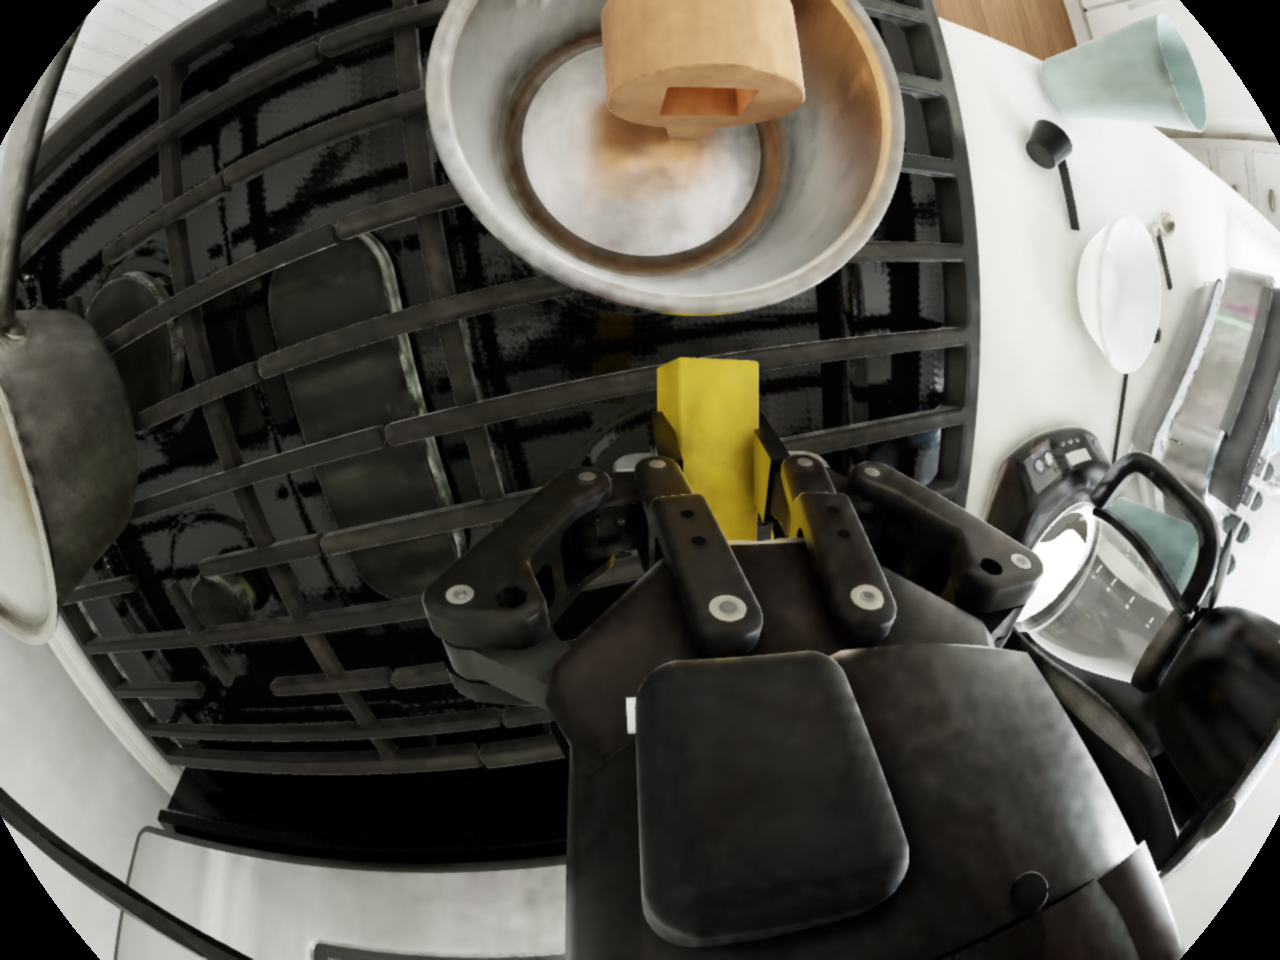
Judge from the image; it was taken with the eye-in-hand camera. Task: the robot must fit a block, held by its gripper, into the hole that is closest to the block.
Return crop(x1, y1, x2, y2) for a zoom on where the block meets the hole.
crop(360, 0, 1050, 690)
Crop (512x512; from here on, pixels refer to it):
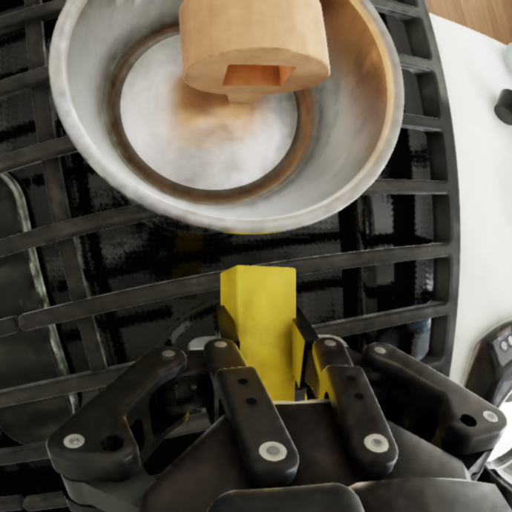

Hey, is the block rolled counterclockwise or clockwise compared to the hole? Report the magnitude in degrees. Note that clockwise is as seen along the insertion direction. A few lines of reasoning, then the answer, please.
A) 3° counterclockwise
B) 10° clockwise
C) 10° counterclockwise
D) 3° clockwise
Across its leading end, its midline runs from (227, 268) to (283, 271)
Matched to the hole, that would run from (226, 269) to (285, 270)
So it's rolled about 10° clockwise
So: B

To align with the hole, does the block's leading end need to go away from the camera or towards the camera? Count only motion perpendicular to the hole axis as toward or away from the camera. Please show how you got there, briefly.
Leading end at (256, 269), hole at (256, 75)
Gap along the axis ≈ 93.7 mm
Pushed straight in, it lands at (243, 68)
Its miss has a component of 7.8 px towards the camera
Scale that way ≈ 0.71 px/mm
Offset = 7.8 / 0.71 = 11.0 mm
So: Away

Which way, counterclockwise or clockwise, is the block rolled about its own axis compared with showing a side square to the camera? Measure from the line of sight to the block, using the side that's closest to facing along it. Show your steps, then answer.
Across its leading end, its midline runs from (227, 268) to (283, 271)
Square to the camera, that would run from (226, 270) to (286, 269)
So it's rolled about 20° clockwise
So: Clockwise

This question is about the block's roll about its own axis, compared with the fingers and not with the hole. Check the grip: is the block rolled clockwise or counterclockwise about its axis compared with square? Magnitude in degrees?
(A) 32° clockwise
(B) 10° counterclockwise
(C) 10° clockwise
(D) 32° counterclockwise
C

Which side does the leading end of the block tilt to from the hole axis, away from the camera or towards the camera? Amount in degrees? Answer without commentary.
Away, 17°

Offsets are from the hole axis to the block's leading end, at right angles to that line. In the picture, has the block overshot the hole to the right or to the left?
It has overshot to the left.

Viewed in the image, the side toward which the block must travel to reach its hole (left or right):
Right

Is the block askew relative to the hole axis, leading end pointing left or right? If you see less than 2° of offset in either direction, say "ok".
ok

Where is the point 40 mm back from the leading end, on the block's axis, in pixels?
(256, 357)

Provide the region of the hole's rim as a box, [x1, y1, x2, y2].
[221, 64, 296, 86]

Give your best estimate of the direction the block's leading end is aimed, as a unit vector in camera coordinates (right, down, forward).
[-0.01, -0.99, -0.11]

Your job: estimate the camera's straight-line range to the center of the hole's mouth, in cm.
18.9 cm
